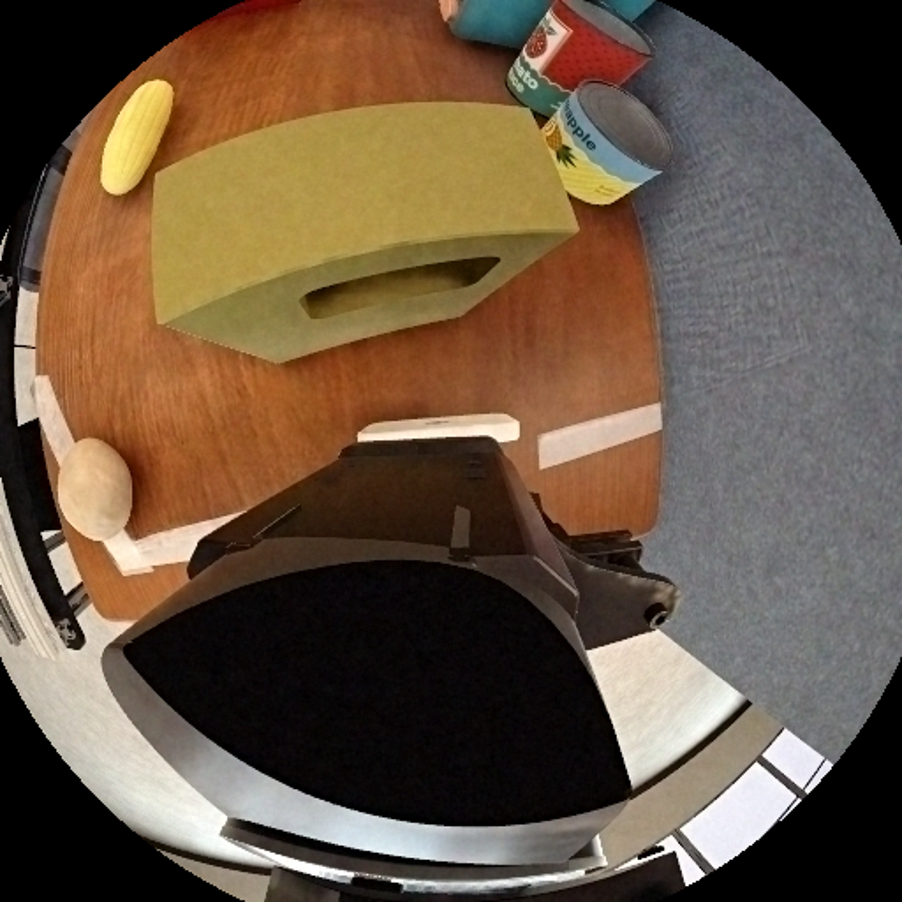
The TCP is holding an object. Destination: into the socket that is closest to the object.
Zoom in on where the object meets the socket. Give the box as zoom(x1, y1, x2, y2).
zoom(210, 190, 560, 540)
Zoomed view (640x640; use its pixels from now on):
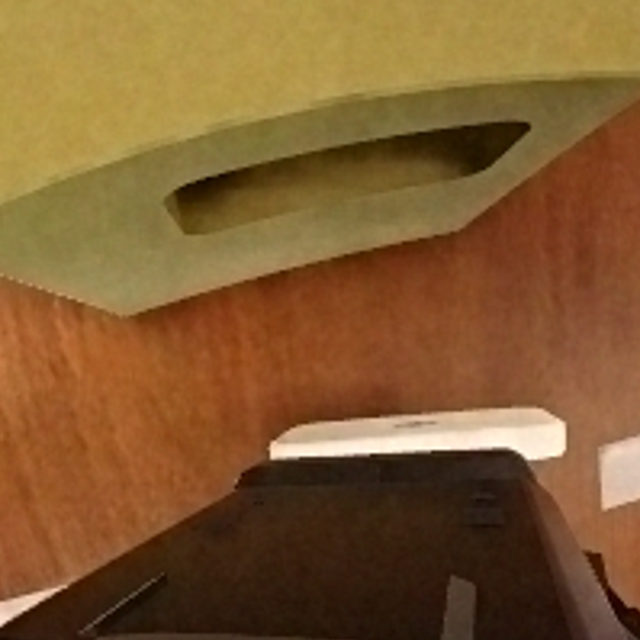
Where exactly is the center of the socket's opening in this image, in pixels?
(346, 176)
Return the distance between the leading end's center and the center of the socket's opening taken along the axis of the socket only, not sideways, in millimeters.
38
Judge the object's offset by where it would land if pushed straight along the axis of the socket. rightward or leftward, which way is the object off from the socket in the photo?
rightward
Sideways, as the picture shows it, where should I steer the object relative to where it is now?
Further left
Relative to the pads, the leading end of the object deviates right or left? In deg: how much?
Hard to tell from this view: somewhere between 23 degrees left and 5 degrees right. A closer look or another angle would help.
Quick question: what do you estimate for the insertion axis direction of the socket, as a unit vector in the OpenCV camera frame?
[-0.24, -0.95, -0.22]
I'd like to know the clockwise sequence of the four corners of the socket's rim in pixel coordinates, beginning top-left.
(154, 192), (544, 117), (480, 175), (188, 240)
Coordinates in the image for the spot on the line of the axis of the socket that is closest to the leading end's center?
(414, 443)
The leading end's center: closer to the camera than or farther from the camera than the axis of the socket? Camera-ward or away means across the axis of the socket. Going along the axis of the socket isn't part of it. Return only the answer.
Farther
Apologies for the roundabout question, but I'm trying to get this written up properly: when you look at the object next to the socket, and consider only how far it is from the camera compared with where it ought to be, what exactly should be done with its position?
Move it closer to the camera
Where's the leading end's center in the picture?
(416, 423)
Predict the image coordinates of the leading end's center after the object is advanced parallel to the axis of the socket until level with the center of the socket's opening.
(361, 206)
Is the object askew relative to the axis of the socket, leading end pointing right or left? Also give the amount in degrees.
10 degrees right
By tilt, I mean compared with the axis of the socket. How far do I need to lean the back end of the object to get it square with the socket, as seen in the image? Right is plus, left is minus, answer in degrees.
10°
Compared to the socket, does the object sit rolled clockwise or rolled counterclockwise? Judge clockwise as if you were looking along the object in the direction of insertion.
Counterclockwise
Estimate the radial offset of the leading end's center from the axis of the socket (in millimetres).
20
